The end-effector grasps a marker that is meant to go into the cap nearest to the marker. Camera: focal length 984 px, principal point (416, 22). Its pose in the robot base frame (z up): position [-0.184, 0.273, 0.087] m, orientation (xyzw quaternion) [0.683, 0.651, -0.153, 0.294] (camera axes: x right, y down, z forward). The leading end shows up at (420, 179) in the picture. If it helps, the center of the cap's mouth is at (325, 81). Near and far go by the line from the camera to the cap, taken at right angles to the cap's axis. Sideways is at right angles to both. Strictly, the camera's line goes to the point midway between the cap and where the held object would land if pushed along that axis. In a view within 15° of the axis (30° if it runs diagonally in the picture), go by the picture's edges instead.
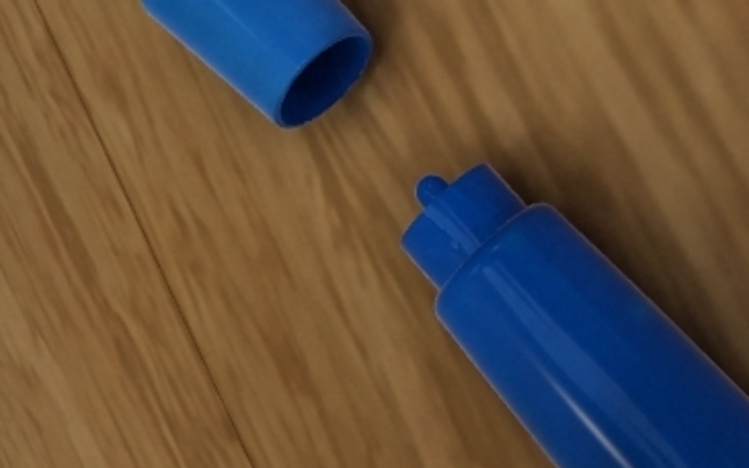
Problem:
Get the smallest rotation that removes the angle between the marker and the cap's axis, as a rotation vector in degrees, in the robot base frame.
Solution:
[0, 0, 4]

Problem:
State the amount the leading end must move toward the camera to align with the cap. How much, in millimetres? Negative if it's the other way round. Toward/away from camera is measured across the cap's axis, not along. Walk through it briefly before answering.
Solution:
Leading end at (420, 179), cap at (325, 81)
Gap along the axis ≈ 15.5 mm
Pushed straight in, it lands at (323, 83)
Its miss has a component of 0.0 px toward the camera
Scale that way ≈ 3.53 px/mm
Offset = 0.0 / 3.53 = 0.0 mm
So: 0.0

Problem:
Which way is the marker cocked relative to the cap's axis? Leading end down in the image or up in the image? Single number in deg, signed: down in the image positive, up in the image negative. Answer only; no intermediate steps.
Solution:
-3

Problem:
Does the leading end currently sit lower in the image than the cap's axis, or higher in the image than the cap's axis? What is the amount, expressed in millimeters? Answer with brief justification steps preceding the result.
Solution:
Leading end at (420, 179), cap at (325, 81)
Gap along the axis ≈ 15.5 mm
Pushed straight in, it lands at (323, 83)
Its miss has a component of 2.7 px down in the image
Scale that way ≈ 9.11 px/mm
Offset = 2.7 / 9.11 = 0.3 mm
So: 0.3 mm lower

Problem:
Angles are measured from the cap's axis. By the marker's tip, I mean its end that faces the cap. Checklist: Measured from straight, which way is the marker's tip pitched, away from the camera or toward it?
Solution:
The tip is pitched 2° toward the camera.

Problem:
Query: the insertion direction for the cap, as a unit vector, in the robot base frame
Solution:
[-0.62, -0.78, 0.00]
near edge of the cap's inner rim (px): (308, 64)
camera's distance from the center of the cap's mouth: 10.9 cm
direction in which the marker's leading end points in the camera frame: [-0.66, -0.67, 0.33]
